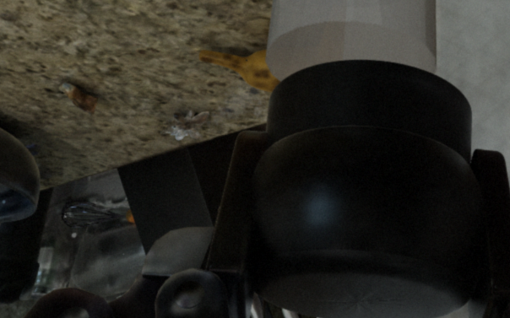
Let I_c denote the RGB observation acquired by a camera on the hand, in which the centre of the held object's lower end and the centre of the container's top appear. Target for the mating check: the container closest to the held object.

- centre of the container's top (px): (350, 66)
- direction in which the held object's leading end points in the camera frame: [0.07, -0.84, 0.55]
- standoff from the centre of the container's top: 12.5 mm
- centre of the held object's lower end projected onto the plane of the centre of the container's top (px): (371, 67)
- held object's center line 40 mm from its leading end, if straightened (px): (362, 288)
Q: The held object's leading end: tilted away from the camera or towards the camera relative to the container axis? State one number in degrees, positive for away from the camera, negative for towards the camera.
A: 4
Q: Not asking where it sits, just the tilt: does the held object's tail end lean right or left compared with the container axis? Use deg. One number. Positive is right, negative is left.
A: -1
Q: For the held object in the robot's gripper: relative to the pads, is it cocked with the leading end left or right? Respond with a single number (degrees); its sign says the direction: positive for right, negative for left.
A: 0
